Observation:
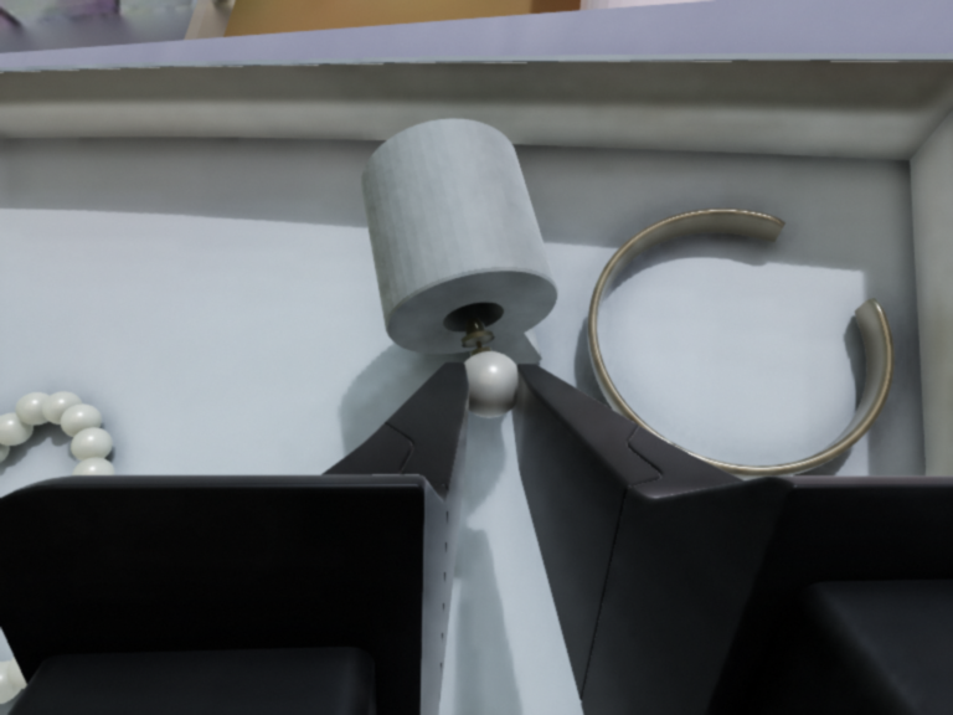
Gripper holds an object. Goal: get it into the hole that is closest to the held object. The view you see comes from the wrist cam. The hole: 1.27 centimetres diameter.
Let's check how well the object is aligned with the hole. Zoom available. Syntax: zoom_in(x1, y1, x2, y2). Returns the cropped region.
zoom_in(380, 260, 550, 430)
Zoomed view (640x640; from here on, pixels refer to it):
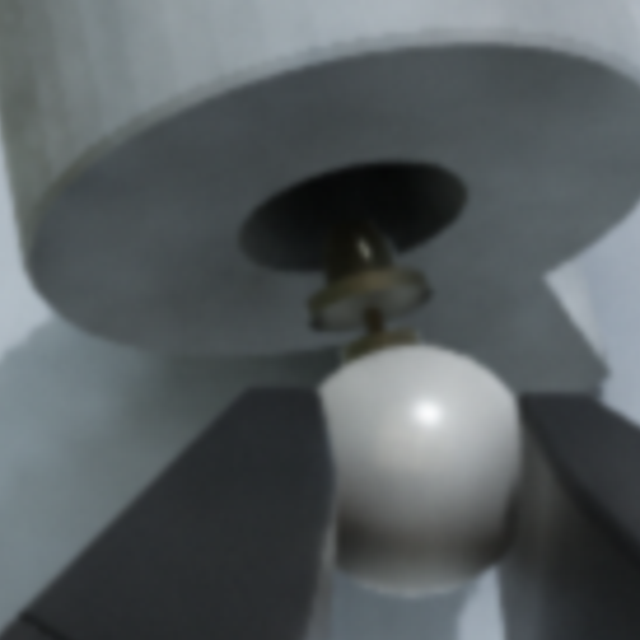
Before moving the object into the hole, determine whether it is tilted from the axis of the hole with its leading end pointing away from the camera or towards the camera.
Towards
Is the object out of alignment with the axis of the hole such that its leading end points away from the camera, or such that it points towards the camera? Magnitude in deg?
Towards, 7°
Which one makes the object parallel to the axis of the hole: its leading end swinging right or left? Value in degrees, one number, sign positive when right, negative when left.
1
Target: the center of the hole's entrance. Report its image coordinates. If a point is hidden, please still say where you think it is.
(353, 219)
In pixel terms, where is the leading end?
(348, 223)
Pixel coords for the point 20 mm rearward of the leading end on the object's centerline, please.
(441, 581)
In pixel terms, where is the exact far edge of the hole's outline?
(364, 265)
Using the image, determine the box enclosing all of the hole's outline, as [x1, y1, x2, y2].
[238, 161, 466, 272]
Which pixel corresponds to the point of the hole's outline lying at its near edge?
(341, 168)
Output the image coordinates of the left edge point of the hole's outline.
(238, 246)
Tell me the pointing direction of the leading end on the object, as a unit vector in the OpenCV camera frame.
[-0.24, -0.94, 0.25]
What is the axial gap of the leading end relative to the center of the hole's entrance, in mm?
0.3 mm
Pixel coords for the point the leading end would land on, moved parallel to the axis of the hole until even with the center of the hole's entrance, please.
(346, 217)
